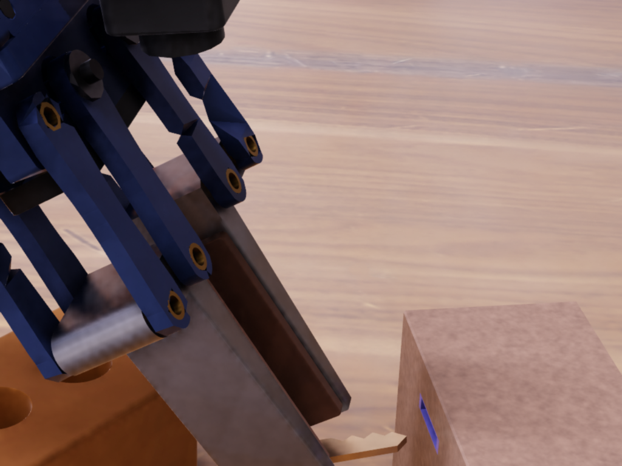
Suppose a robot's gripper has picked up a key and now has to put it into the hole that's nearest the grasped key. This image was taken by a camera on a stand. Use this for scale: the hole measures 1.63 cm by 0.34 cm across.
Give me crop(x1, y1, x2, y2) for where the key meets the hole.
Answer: crop(270, 276, 460, 466)
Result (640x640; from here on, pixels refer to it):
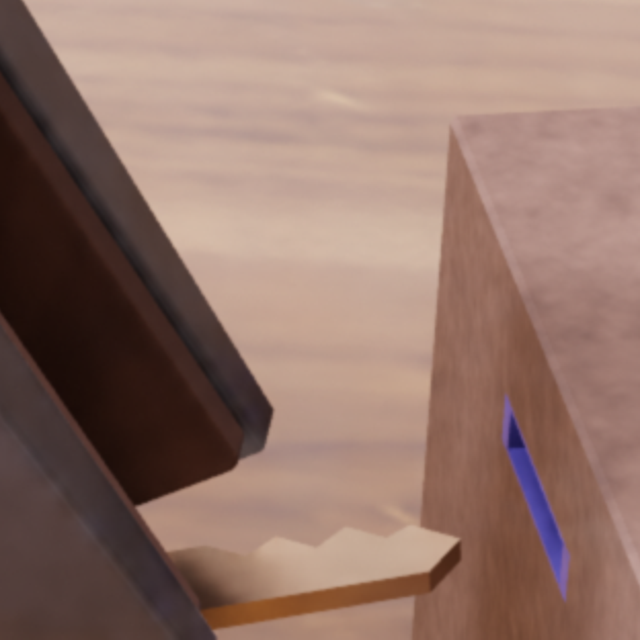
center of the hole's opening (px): x=534, y=495
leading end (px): x=461, y=551
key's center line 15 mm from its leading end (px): x=252, y=583
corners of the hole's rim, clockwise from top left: x=510, y=410, x=563, y=544, x=559, y=583, x=507, y=448
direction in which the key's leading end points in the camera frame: [0.98, -0.13, 0.12]

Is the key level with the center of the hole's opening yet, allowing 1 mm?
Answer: no
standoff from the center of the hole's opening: 5.6 mm
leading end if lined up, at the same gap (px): x=457, y=500
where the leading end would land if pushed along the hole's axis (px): x=539, y=545

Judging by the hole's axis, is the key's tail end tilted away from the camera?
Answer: yes

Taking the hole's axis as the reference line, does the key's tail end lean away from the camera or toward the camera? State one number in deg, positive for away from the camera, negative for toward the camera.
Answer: 2.8

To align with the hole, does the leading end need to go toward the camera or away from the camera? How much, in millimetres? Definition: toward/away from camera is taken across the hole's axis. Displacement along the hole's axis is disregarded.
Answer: away, 0.2 mm

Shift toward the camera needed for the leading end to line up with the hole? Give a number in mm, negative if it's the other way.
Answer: -0.2

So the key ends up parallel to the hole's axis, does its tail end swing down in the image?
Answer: no

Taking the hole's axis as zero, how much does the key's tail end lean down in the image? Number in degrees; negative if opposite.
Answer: 4.9
